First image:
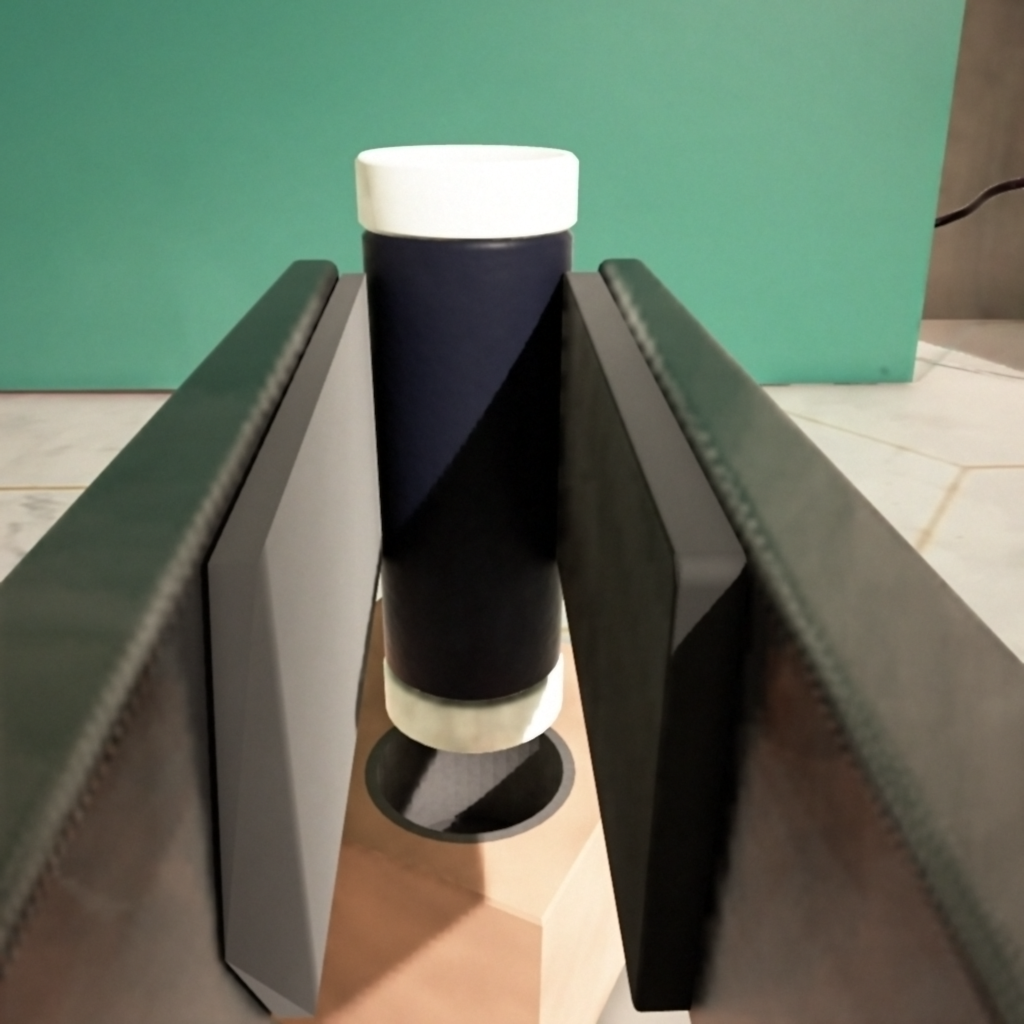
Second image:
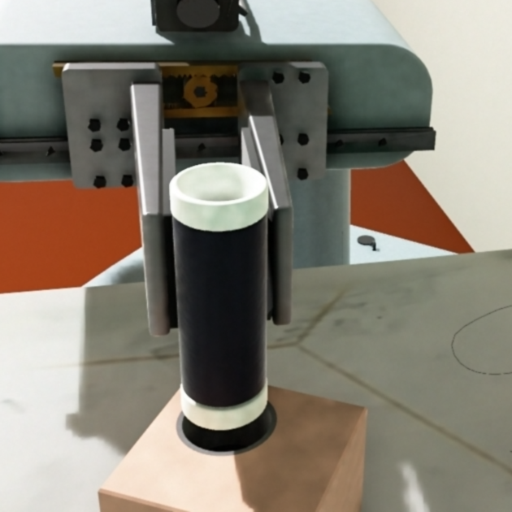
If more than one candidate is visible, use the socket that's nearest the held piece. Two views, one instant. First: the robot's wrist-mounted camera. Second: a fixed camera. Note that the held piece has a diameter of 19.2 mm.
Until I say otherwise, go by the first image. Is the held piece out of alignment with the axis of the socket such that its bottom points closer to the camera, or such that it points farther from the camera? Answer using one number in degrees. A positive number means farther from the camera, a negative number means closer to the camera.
-1
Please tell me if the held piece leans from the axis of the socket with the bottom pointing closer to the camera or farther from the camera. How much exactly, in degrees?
1° closer
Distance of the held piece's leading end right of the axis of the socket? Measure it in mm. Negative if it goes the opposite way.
0
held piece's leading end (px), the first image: x=474, y=700
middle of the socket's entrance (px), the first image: x=470, y=766
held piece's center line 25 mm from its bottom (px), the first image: x=471, y=492
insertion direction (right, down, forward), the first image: [-0.01, 0.90, 0.43]
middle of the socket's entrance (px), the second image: x=227, y=421
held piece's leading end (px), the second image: x=224, y=402
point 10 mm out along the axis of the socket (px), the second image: x=225, y=387
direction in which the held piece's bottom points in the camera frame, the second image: [-0.08, 0.88, 0.46]
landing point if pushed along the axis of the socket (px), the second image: x=225, y=427
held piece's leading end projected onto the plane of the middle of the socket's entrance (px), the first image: x=474, y=754
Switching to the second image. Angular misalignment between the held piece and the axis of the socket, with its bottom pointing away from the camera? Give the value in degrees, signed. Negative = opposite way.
1
